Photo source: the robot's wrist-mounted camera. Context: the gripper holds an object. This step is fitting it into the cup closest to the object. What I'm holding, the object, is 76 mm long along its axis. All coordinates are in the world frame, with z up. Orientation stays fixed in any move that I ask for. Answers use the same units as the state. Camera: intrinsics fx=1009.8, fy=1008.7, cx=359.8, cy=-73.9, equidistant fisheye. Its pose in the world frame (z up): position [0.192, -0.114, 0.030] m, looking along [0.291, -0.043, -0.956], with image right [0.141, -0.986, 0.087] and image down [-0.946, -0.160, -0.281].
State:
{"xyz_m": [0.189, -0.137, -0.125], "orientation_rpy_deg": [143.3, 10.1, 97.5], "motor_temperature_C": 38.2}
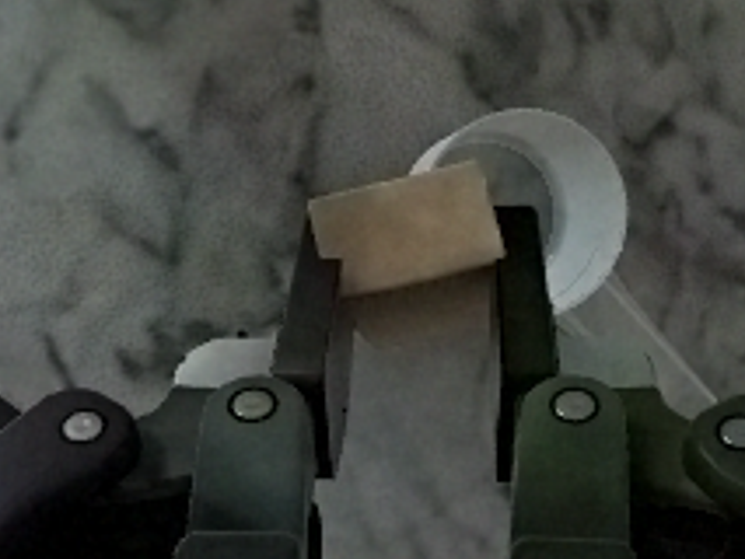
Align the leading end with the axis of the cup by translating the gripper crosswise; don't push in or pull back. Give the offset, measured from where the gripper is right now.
[0.021, -0.021, 0.000]
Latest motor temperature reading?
38.2 C
